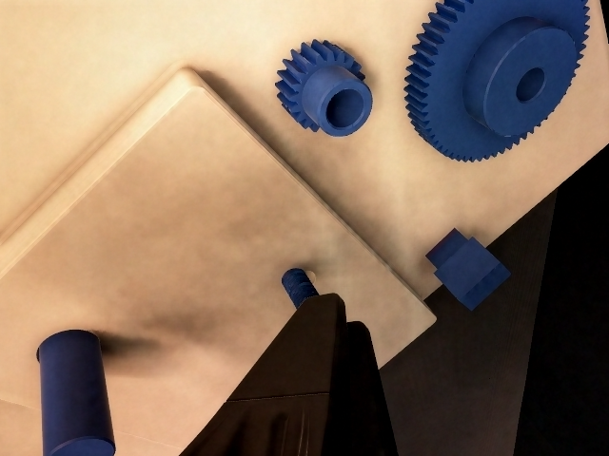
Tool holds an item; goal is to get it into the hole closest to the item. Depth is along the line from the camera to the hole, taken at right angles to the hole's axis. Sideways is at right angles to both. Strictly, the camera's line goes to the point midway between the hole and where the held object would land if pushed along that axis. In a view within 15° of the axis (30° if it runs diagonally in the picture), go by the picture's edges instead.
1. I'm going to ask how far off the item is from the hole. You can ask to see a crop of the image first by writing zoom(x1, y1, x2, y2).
zoom(250, 220, 350, 320)
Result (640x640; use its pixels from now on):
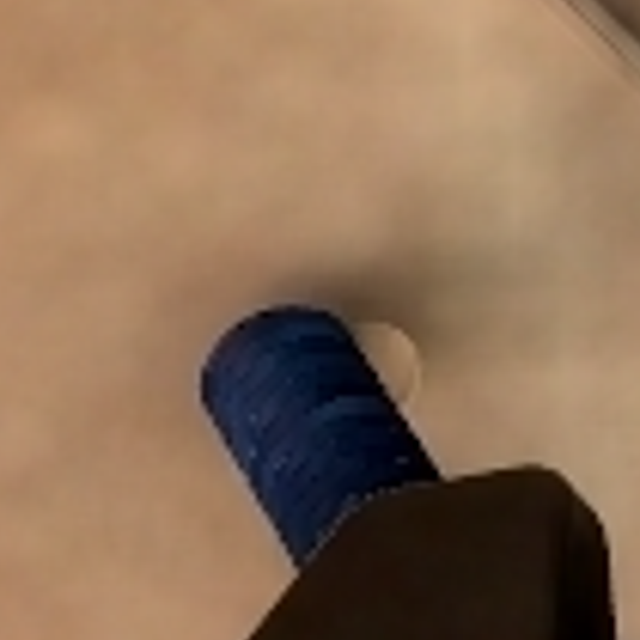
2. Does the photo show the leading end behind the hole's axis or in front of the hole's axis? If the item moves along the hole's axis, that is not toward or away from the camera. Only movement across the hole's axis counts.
in front
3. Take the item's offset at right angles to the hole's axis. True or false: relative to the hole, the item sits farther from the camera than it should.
False
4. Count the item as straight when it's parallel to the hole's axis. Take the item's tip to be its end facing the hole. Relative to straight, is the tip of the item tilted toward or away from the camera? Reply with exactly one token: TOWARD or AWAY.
AWAY
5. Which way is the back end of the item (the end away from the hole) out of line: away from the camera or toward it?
Toward it
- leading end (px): [275, 367]
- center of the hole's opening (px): [338, 392]
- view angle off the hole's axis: 49°
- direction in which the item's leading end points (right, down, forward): [-0.36, -0.49, 0.80]
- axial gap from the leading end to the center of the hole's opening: 2.0 mm
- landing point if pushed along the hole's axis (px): [260, 343]
